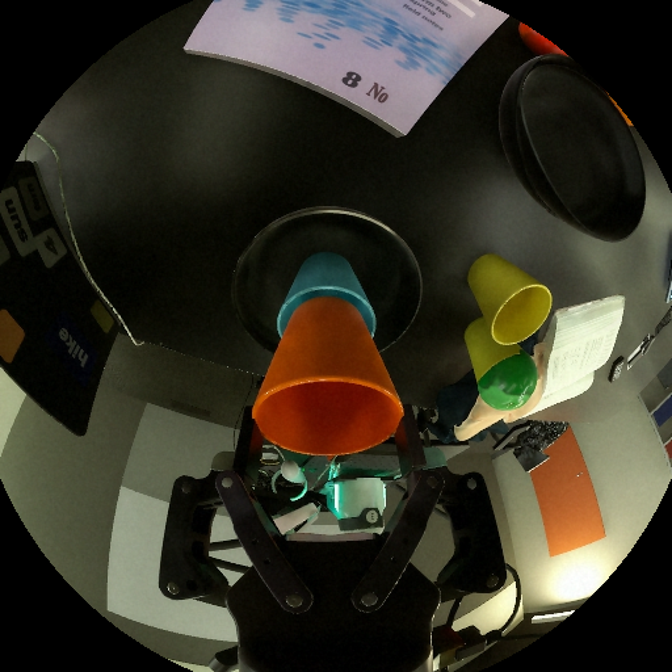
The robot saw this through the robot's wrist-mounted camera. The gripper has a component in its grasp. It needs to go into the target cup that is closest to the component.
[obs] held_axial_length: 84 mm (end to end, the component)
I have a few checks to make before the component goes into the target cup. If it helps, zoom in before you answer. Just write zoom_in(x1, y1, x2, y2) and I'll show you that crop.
zoom_in(170, 230, 440, 500)
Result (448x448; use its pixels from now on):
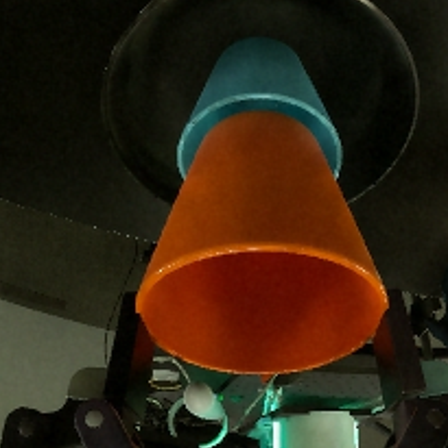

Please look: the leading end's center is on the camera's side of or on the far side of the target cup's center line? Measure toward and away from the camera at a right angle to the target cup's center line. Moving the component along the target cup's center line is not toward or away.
camera's side

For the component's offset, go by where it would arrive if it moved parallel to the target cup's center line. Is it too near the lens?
Yes

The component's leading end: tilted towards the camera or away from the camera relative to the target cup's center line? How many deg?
away, 4.2°

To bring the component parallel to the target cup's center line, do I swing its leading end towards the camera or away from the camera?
towards

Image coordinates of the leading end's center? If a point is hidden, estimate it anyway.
(259, 160)

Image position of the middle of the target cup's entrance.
(259, 164)

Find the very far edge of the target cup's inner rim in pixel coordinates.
(260, 215)

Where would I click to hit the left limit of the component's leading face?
(198, 161)

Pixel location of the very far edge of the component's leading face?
(260, 204)

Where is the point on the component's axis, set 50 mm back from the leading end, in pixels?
(260, 245)

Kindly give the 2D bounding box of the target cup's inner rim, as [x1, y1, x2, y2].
[181, 99, 337, 214]

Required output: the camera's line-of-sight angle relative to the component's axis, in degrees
37.6°

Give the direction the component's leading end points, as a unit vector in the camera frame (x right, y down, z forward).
[-0.04, -0.64, 0.77]

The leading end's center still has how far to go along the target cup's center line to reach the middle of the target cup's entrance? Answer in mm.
6 mm

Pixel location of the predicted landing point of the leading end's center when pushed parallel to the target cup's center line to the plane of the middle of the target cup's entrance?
(259, 151)

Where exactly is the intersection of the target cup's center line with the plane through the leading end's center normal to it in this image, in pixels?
(259, 173)

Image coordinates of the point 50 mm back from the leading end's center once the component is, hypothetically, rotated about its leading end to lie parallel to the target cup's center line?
(260, 251)
